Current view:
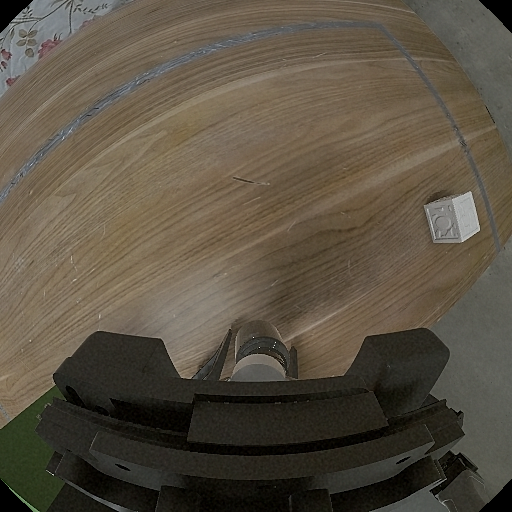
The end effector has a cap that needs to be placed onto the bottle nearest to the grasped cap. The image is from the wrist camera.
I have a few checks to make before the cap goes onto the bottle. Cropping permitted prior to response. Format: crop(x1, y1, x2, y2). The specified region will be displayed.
crop(210, 320, 320, 430)
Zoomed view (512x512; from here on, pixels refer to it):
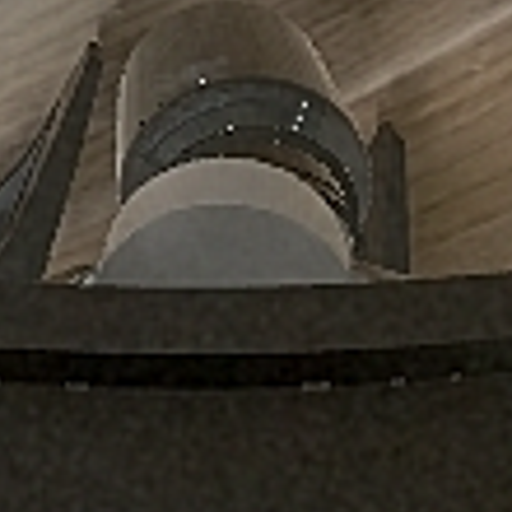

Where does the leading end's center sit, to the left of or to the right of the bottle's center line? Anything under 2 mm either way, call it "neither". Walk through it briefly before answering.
Leading end at x=226, y=267, bottle at x=266, y=275
Gap along the axis ≈ 3.7 mm
Pushed straight on, it lands at x=224, y=256
Its miss has a component of 37.3 px to the left
Scale that way ≈ 6.43 px/mm
Offset = 37.3 / 6.43 = 5.8 mm
So: left

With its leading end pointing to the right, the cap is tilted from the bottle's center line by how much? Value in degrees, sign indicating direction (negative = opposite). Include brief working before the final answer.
Leading end at x=226, y=267
10 mm back along its center line: x=224, y=296
If it were straight, that would be at x=232, y=302
The difference has a component of 6.5 px to the left
At about 6.98 px/mm, that's 6.5 / 6.98 = 0.9 mm
Its rear end leans asin(0.9 / 10) = 5° that way, so its leading end points to the right
So: +5

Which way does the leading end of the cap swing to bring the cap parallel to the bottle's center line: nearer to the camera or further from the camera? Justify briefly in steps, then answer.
Leading end at x=226, y=267
10 mm back along its center line: x=224, y=296
If it were straight, that would be at x=232, y=302
The difference has a component of 6.7 px nearer to the camera
At about 5.55 px/mm, that's 6.7 / 5.55 = 1.2 mm
Its rear end leans asin(1.2 / 10) = 7° that way, so its leading end points further from the camera
So: nearer

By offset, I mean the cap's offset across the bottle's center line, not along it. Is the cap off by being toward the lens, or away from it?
Toward the lens, 5.2 mm.

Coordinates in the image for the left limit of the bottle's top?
x=161, y=295

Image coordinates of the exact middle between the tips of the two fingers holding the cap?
x=215, y=289

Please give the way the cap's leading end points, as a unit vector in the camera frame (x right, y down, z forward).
[0.04, 0.07, 1.00]
